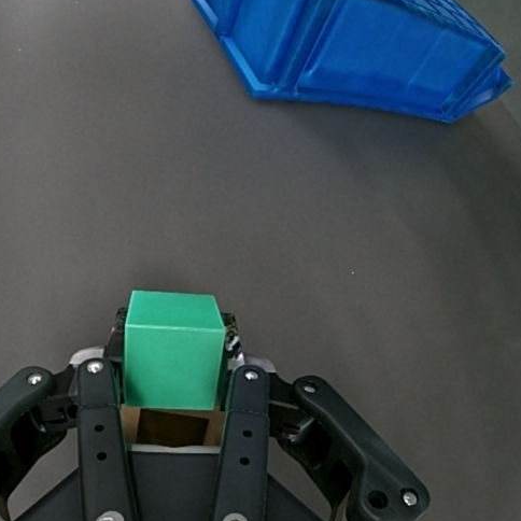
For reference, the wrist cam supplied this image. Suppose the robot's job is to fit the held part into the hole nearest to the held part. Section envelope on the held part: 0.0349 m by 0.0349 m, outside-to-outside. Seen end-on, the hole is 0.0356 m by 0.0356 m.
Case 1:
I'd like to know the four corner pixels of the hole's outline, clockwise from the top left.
[140, 408], [209, 418], [217, 457], [135, 446]
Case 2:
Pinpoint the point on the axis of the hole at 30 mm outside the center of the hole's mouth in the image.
[188, 373]
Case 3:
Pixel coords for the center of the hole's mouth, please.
[175, 431]
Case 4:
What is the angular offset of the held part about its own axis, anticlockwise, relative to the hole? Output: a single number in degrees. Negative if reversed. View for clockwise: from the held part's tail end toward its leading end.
2
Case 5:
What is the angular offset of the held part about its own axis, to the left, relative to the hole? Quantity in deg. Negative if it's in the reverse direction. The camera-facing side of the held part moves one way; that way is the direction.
-2
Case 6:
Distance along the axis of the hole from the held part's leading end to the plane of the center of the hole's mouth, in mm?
25 mm
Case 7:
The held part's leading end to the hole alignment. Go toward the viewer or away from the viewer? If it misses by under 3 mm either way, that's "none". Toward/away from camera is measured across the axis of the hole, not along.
away
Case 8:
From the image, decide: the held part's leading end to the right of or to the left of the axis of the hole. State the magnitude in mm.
7 mm left
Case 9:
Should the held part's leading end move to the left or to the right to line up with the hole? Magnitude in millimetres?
7 mm right
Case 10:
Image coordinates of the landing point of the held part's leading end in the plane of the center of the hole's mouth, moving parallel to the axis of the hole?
[158, 434]
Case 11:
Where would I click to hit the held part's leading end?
[168, 384]
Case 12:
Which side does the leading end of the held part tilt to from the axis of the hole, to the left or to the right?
right
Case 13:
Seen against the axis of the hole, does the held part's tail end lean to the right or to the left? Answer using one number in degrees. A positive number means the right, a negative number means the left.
-5
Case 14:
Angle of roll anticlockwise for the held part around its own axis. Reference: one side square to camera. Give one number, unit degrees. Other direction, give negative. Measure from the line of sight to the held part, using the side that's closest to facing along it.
3
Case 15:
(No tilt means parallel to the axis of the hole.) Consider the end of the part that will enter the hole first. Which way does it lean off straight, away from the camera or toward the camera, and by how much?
Away from the camera, 11°
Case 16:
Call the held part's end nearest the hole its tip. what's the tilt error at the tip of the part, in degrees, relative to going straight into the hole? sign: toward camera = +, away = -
-11°
